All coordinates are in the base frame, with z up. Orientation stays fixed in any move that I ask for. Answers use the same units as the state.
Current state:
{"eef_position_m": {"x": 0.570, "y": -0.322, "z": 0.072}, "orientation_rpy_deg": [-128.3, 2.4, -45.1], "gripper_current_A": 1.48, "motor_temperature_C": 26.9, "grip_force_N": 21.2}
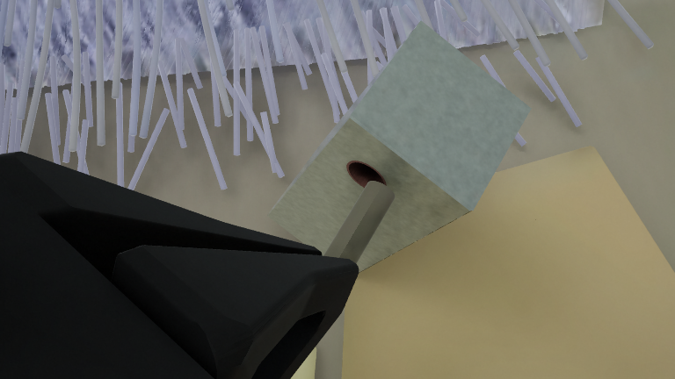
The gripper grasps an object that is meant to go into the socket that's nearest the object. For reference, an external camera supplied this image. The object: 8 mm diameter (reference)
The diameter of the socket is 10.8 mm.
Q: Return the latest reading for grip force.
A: 21.2 N
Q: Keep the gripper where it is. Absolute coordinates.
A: {"x": 0.570, "y": -0.322, "z": 0.072}
